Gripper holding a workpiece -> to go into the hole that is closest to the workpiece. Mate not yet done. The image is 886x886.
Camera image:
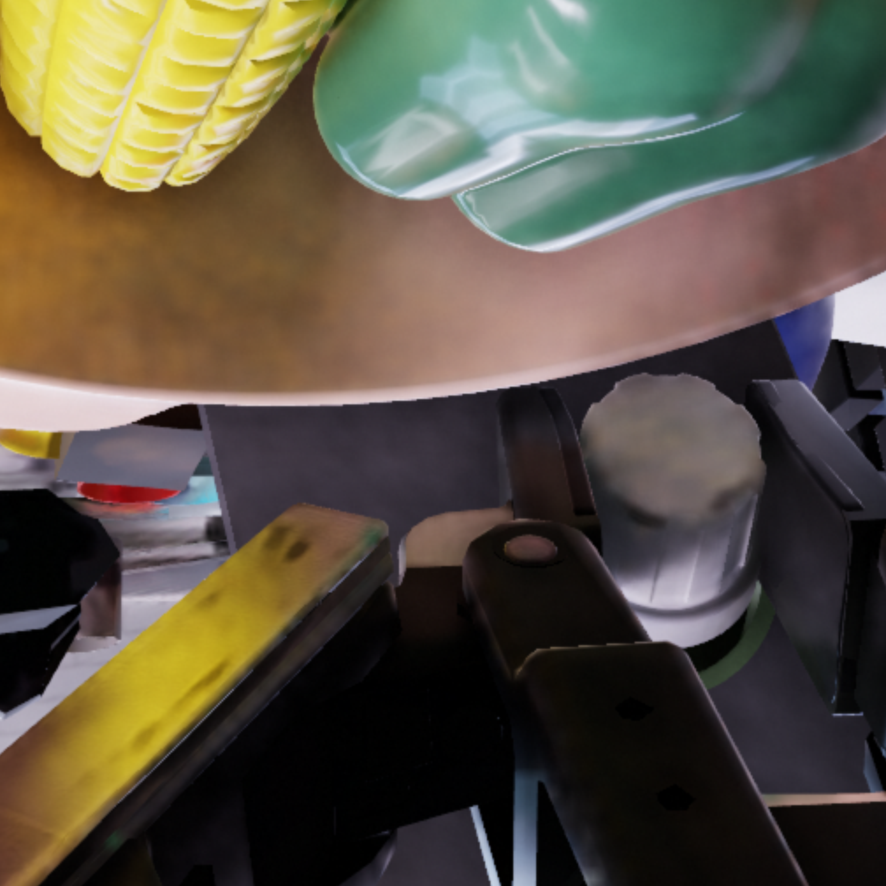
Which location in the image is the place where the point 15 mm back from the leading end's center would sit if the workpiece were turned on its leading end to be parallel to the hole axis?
(659, 523)
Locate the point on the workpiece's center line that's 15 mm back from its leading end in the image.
(664, 489)
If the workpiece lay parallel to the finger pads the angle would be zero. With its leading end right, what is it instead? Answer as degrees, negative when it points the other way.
2
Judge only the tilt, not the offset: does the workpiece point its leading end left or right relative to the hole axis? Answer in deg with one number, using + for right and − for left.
-4
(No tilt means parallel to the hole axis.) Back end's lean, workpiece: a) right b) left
a
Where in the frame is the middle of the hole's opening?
(648, 564)
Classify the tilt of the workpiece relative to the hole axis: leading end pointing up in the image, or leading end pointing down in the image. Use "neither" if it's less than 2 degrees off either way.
Down
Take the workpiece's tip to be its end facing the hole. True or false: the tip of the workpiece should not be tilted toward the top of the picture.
False
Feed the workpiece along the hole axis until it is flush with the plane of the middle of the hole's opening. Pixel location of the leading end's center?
(649, 564)
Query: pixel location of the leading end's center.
(651, 553)
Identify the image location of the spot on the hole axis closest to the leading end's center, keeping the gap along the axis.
(650, 553)
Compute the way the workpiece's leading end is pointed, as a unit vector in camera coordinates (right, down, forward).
[0.05, 0.61, 0.79]
